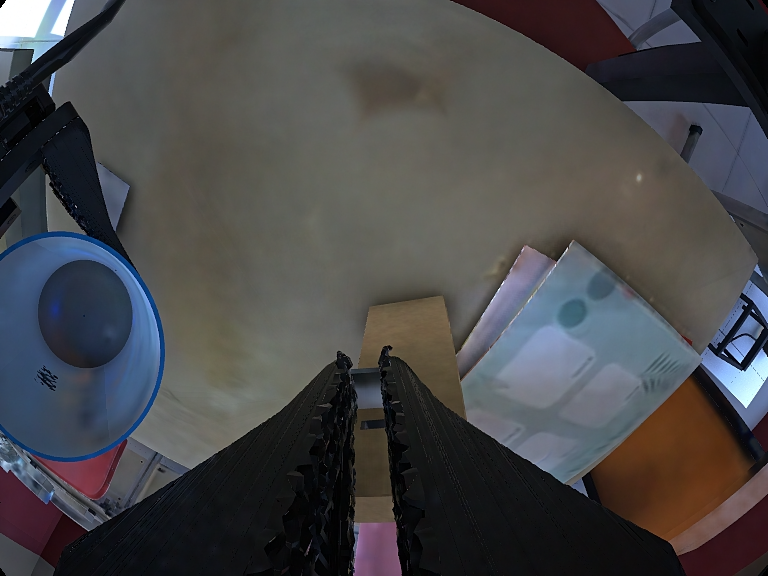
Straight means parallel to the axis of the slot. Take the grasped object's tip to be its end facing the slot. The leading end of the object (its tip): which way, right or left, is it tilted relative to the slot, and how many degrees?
Left, 3°

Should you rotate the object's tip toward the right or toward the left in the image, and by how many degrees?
Toward the right, 3°

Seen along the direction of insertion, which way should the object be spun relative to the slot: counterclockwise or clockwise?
It should be spun clockwise.

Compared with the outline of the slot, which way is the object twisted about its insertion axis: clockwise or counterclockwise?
It's twisted counterclockwise.

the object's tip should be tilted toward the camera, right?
yes

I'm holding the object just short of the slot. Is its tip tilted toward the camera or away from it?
Away from the camera.

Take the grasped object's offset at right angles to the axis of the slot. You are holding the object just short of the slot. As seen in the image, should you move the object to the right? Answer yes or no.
Yes
